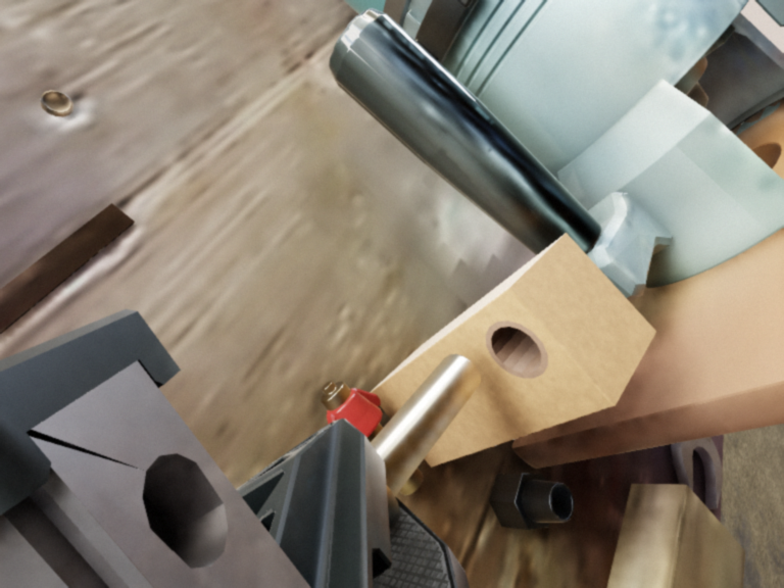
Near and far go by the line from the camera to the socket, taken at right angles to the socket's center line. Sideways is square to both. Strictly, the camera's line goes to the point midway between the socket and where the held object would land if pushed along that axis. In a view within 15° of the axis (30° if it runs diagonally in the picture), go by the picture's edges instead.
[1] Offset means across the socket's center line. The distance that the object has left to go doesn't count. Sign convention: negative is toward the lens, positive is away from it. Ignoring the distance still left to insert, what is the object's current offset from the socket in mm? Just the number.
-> 9.6
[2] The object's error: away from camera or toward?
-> Away from the camera.
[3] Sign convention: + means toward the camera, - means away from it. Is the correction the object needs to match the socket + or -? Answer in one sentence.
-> The correction is +.
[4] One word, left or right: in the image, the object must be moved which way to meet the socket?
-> right
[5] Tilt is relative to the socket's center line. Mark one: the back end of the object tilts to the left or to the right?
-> right
